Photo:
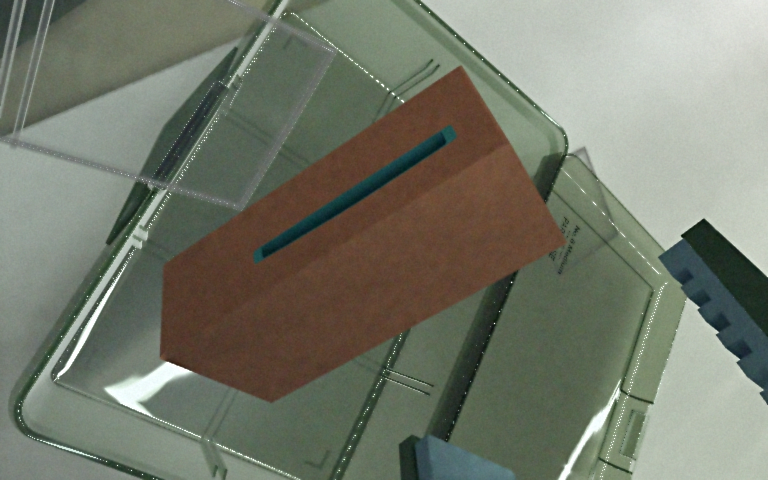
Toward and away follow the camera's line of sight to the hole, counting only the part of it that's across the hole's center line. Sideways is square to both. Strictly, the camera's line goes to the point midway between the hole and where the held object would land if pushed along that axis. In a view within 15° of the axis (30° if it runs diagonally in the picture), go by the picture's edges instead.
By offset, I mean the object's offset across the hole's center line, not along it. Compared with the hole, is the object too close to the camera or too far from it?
Too far
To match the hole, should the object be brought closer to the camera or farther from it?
Closer
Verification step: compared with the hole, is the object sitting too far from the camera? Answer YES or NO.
YES
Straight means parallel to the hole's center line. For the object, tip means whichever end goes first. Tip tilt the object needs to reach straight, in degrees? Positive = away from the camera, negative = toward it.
+9°
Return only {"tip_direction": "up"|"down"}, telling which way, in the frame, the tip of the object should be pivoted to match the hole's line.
{"tip_direction": "down"}
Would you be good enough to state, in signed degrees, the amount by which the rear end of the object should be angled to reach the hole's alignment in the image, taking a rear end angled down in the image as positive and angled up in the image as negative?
-23°
